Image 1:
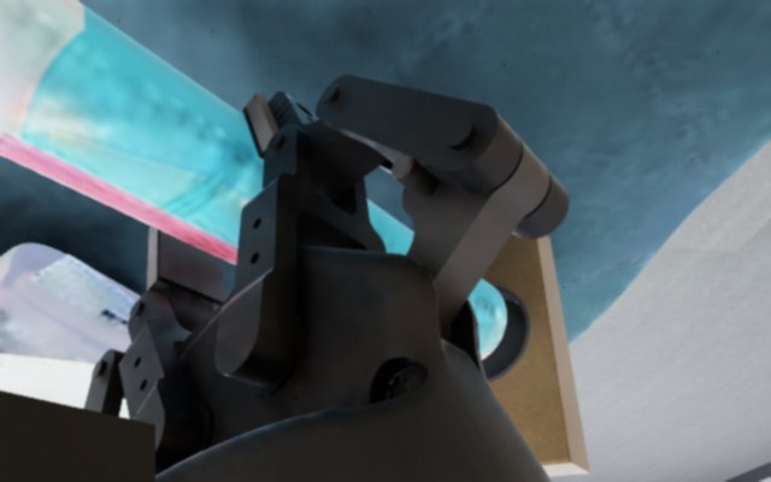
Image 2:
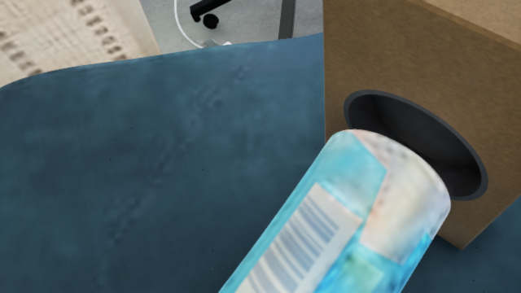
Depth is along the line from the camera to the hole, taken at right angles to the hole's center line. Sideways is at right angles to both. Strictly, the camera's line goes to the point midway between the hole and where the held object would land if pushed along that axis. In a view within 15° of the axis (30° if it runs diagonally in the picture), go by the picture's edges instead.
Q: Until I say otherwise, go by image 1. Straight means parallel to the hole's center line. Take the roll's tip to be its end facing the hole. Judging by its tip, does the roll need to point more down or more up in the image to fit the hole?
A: down

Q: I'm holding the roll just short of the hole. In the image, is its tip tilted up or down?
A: Up
